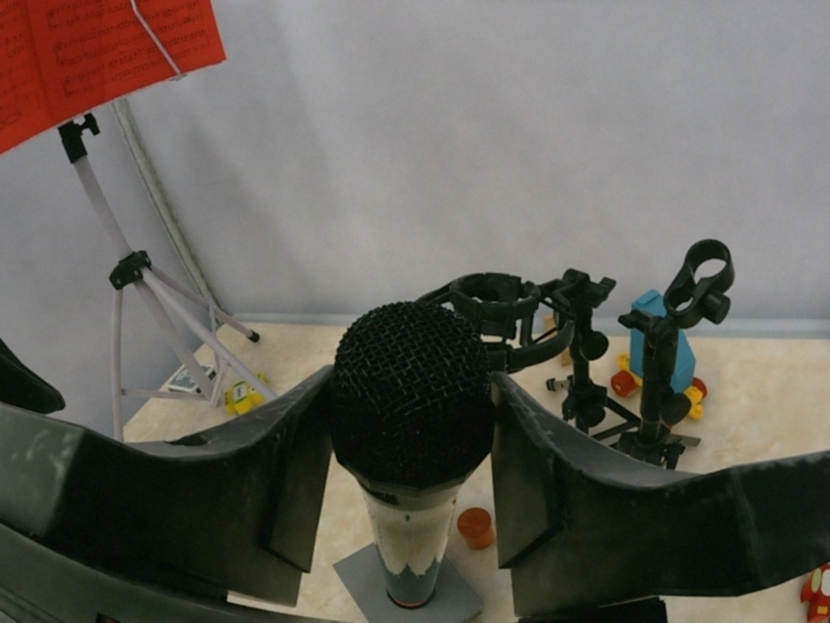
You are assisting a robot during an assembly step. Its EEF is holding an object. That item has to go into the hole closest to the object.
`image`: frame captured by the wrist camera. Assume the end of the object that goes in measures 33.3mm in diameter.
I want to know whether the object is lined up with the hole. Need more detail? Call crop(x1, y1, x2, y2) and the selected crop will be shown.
crop(370, 523, 470, 623)
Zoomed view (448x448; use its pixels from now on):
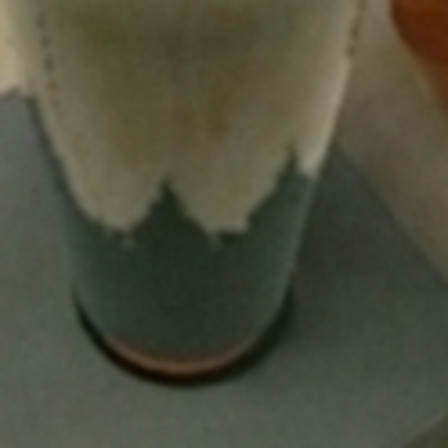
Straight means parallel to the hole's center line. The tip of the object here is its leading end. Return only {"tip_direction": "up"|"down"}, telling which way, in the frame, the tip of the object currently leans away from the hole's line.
{"tip_direction": "down"}
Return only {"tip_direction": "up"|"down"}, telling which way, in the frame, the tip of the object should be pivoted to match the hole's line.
{"tip_direction": "up"}
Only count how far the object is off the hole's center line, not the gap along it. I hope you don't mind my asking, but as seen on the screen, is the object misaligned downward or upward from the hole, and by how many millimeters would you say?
Downward, 1.6 mm
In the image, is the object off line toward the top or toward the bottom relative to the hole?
Toward the bottom
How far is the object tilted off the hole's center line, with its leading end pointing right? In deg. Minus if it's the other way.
-1
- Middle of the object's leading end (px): [180, 281]
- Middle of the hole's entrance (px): [185, 282]
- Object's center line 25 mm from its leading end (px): [180, 243]
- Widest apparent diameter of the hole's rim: 228 px
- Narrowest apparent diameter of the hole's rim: 210 px
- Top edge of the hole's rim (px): [186, 177]
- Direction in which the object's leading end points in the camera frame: [-0.01, 0.77, 0.64]
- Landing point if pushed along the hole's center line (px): [181, 291]
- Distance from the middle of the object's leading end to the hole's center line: 1.8 mm
